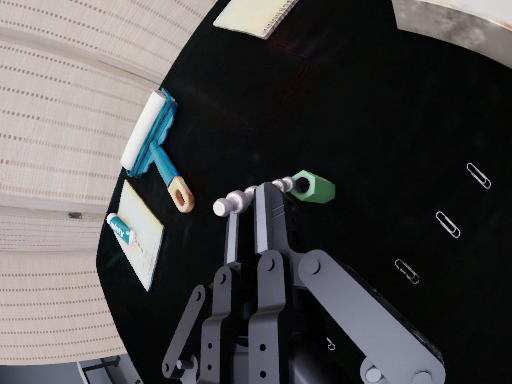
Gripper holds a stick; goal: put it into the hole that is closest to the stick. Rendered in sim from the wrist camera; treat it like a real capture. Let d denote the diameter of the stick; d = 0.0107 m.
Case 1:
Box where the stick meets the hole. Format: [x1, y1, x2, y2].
[230, 150, 330, 250]
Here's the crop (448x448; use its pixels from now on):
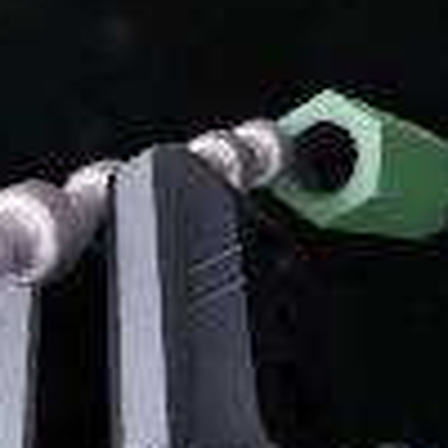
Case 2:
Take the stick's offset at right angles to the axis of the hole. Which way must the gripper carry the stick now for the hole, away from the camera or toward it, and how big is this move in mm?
Toward the camera, 8.9 mm.
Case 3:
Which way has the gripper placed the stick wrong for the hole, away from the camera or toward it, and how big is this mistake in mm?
Away from the camera, 8.9 mm.
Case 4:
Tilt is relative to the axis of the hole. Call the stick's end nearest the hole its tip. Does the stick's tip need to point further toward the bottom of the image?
Yes
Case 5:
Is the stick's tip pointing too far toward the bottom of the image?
No
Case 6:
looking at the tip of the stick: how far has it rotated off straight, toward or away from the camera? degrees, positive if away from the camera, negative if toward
+9°
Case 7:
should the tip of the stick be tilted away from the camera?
no
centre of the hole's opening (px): (323, 157)
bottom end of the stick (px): (263, 152)
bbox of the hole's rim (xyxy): [290, 121, 357, 194]
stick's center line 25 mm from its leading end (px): (197, 175)
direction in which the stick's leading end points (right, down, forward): [0.49, -0.16, 0.85]
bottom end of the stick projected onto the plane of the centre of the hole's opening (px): (273, 154)
